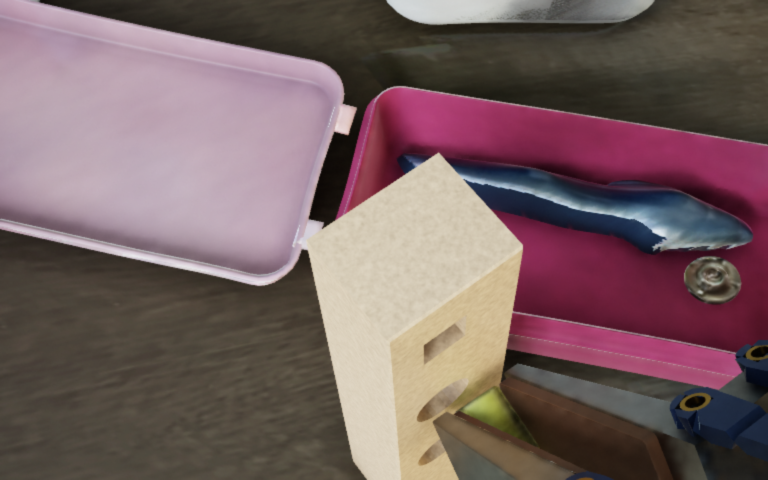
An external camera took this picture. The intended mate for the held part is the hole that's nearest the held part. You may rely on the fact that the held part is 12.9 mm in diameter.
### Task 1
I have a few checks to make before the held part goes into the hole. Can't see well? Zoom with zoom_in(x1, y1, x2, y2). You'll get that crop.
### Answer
zoom_in(410, 280, 600, 470)
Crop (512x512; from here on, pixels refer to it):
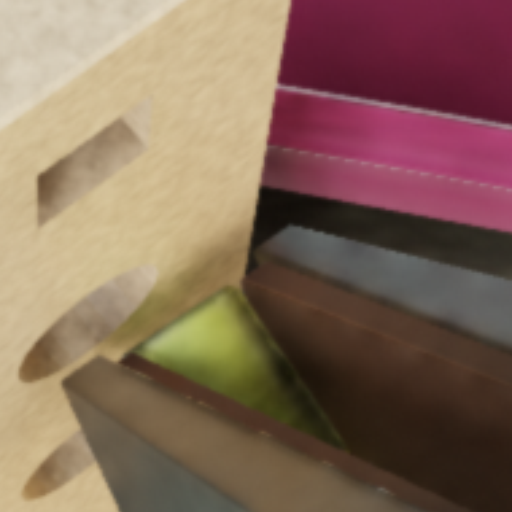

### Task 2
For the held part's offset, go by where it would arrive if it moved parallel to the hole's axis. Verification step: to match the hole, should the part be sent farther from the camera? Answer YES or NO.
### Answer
NO

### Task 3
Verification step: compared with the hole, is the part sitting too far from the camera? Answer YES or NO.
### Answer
YES

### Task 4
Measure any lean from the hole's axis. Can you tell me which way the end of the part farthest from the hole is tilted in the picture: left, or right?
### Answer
Left

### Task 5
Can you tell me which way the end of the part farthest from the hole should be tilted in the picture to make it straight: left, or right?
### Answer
Right

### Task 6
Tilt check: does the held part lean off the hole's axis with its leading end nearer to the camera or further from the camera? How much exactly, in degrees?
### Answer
Nearer, 15°

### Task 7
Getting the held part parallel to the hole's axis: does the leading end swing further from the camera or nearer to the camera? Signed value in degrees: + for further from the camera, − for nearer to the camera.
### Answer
15

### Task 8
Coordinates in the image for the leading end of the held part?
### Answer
[174, 318]

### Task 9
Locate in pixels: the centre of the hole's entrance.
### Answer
[88, 323]

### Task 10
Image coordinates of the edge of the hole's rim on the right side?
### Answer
[157, 266]

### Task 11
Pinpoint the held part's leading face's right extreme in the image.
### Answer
[234, 278]

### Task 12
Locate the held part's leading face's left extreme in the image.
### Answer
[113, 359]

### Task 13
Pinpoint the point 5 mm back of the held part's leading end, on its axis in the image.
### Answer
[206, 366]

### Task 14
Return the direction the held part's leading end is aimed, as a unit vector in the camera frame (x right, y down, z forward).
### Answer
[-0.55, -0.82, 0.15]

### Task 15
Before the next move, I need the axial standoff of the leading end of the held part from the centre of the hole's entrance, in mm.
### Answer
2.3 mm

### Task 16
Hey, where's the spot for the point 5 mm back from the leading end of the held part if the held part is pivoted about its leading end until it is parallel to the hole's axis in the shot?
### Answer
[209, 361]

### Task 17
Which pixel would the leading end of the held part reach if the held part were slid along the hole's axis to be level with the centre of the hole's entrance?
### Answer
[158, 299]

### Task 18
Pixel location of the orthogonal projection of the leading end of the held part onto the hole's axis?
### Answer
[104, 344]

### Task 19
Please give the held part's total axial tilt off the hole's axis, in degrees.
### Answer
16°
